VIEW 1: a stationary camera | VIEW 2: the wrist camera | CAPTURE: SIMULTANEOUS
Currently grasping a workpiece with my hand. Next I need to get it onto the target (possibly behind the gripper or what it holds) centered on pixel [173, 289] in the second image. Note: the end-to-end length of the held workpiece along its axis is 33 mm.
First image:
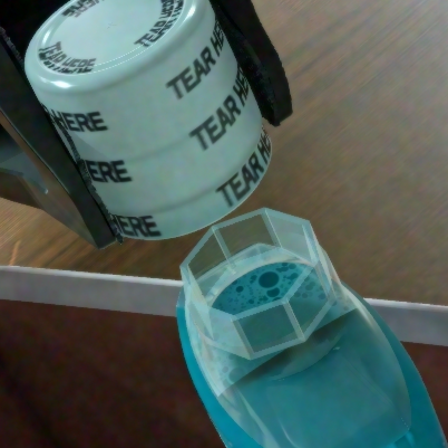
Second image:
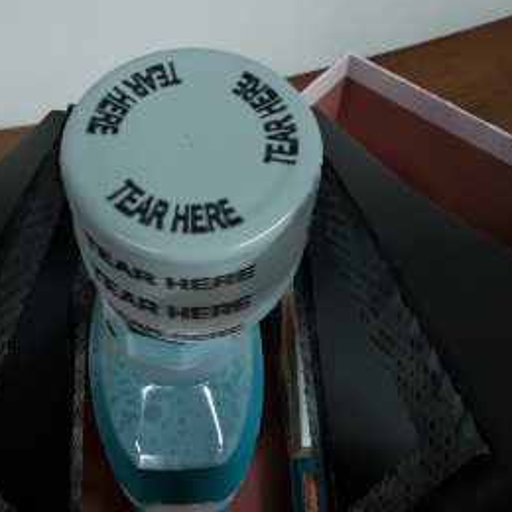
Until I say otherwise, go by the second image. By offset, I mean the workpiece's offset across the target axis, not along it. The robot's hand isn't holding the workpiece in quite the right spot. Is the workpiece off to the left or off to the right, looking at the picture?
It's off to the right.
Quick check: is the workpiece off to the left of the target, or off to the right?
It's off to the right.
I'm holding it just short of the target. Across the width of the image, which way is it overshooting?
To the right.
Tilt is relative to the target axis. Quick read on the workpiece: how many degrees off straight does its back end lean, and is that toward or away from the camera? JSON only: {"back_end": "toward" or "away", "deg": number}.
{"back_end": "toward", "deg": 5.8}
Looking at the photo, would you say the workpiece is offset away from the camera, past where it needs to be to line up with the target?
No
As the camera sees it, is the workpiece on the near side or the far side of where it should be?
the near side
